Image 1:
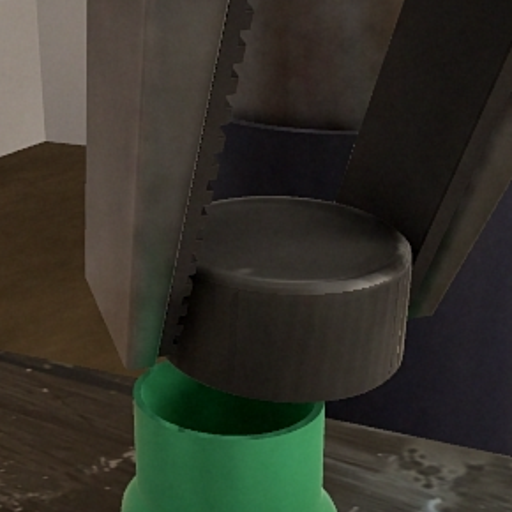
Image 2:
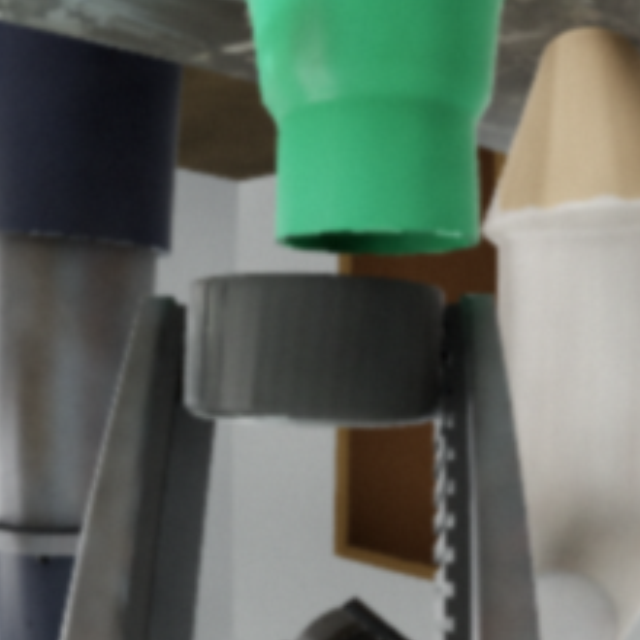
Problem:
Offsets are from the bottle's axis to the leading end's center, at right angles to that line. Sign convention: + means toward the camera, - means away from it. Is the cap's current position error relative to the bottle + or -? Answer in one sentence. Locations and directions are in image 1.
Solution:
The error is -.
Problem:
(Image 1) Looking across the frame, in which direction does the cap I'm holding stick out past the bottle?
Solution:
To the right.
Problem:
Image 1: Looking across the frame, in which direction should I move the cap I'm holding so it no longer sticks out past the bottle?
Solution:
To the left.
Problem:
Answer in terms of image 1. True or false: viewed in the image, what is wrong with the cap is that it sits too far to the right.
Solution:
True
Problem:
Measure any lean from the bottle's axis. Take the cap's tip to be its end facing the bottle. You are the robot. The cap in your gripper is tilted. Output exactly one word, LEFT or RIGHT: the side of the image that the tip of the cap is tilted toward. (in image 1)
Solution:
LEFT
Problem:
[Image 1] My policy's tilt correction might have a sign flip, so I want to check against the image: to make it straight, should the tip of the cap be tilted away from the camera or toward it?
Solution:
The tip should be tilted toward the camera.
